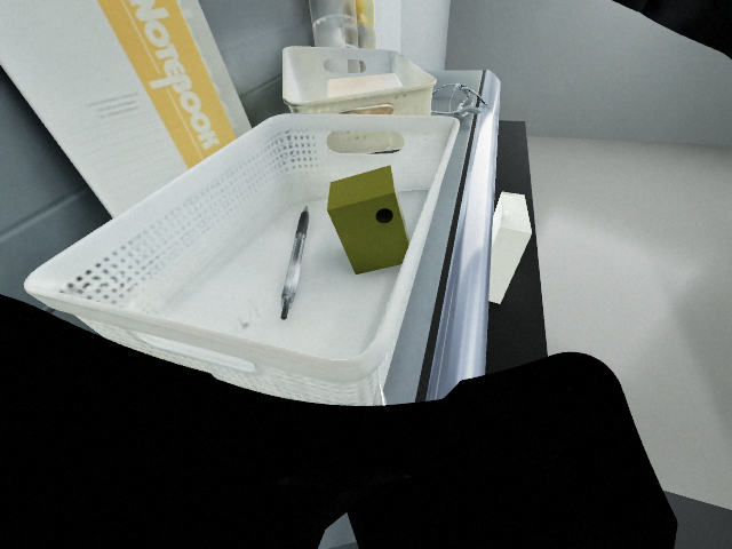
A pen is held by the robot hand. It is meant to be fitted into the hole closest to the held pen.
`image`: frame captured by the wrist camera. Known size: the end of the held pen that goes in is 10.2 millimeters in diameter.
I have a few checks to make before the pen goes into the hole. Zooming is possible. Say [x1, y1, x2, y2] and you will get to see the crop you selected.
[210, 140, 490, 420]
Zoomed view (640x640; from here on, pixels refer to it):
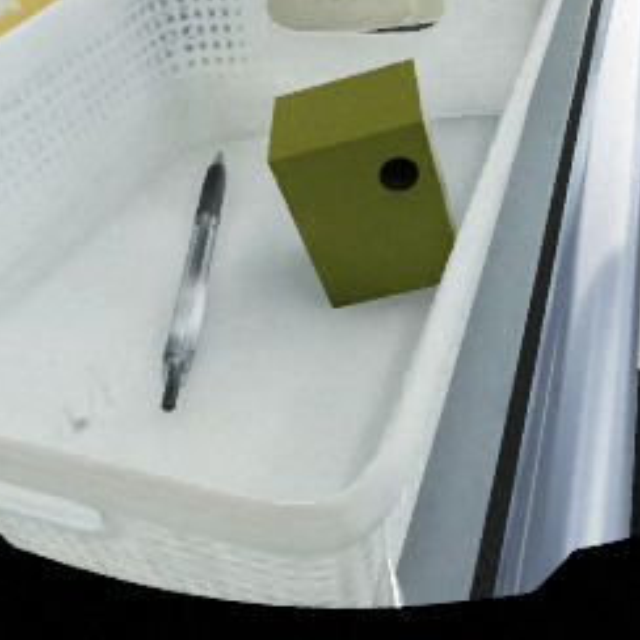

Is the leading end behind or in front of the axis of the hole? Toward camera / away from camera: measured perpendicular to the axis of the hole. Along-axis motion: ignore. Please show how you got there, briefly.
Leading end at [386, 559], hole at [399, 174]
Gap along the axis ≈ 116.0 mm
Pushed straight in, it lands at [368, 194]
Its miss has a component of 17.4 px away from the viewer
Scale that way ≈ 2.85 px/mm
Offset = 17.4 / 2.85 = 6.1 mm
Answer: Behind
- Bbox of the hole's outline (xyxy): [378, 157, 419, 191]
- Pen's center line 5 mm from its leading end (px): [387, 585]
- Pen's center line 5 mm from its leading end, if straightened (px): [387, 585]
